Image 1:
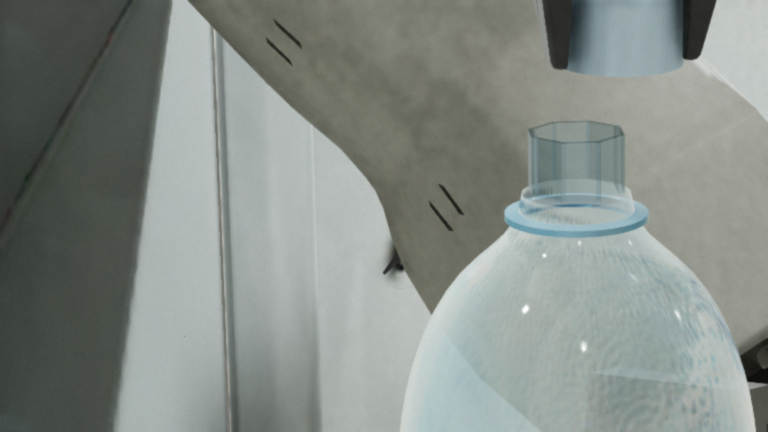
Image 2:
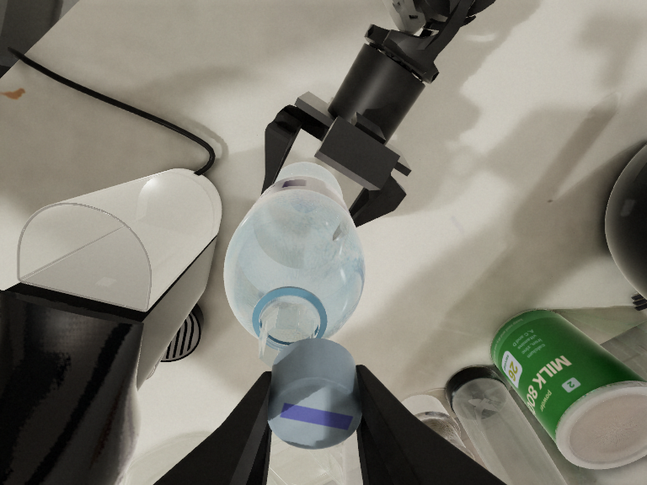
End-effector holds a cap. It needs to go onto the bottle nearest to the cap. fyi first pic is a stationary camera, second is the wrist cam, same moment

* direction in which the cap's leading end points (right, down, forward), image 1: [0.01, 0.96, 0.28]

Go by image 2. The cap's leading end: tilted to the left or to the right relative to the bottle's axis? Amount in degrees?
0°

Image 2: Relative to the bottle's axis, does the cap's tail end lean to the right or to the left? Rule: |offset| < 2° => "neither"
neither
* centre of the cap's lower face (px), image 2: x=314, y=373
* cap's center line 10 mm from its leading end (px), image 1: x=620, y=19
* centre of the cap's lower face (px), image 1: x=620, y=62
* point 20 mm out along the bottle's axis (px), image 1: x=575, y=45

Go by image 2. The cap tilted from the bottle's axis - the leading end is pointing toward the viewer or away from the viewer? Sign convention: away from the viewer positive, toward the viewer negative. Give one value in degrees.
-1
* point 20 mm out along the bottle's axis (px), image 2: x=281, y=390
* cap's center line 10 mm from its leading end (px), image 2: x=314, y=397

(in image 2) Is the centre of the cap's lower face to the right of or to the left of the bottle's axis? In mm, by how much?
10.4 mm right

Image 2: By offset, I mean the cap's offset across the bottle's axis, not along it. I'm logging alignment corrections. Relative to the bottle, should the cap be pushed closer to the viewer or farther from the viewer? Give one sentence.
It should be pushed farther from the viewer.

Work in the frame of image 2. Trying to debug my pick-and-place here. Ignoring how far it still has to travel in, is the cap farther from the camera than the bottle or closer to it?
Closer
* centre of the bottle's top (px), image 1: x=575, y=131
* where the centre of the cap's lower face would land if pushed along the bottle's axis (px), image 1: x=620, y=127
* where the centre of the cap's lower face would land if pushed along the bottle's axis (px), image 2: x=314, y=344
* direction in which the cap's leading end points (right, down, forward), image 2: [-0.04, -0.35, 0.93]
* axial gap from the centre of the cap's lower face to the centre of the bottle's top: 15.2 mm
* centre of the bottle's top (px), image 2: x=286, y=349
